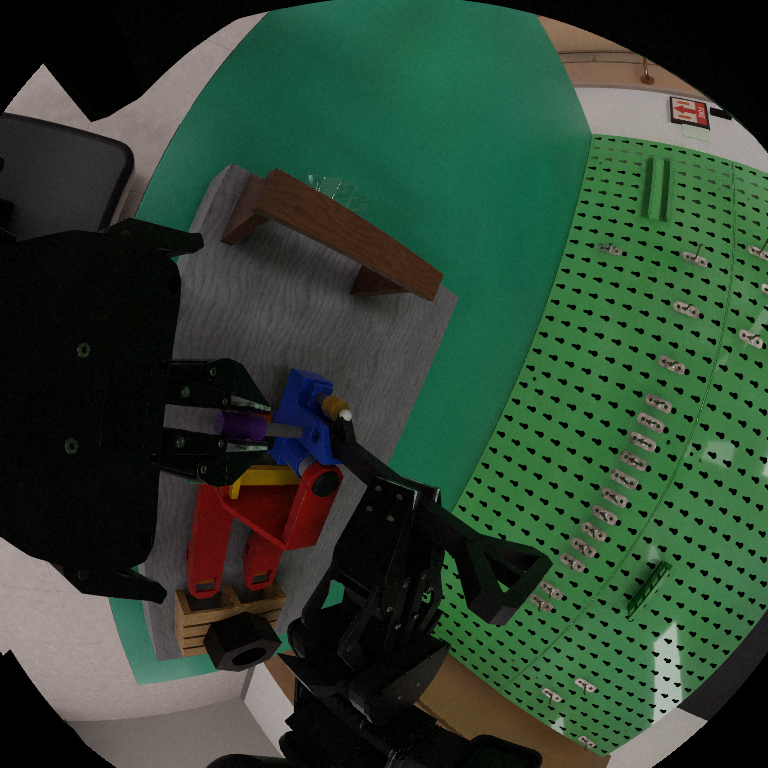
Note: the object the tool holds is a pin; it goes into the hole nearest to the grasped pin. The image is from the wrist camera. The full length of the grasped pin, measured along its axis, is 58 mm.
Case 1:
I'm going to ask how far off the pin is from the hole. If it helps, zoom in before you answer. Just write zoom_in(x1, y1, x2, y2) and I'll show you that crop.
zoom_in(240, 380, 340, 480)
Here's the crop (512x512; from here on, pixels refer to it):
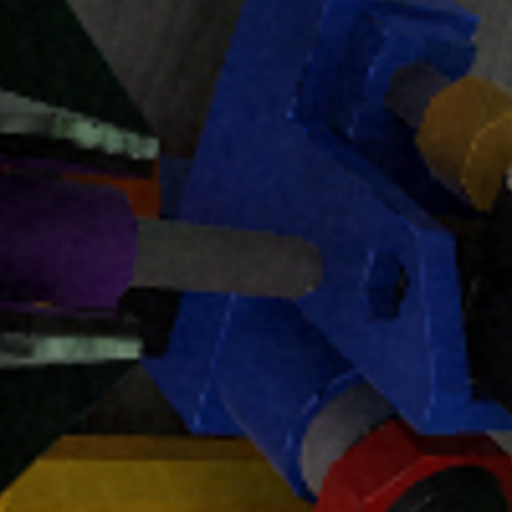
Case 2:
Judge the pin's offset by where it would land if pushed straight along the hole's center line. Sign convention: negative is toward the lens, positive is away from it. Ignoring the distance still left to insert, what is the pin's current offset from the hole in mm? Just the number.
10.3
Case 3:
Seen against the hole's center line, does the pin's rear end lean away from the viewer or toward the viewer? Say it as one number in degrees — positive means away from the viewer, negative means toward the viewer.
-5
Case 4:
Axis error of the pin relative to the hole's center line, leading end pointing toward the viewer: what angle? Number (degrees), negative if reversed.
-5
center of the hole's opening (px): (383, 285)
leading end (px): (309, 268)
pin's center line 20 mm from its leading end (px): (179, 255)
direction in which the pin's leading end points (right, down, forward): [0.61, 0.17, 0.77]
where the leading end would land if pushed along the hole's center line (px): (339, 271)
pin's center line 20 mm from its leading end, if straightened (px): (172, 255)
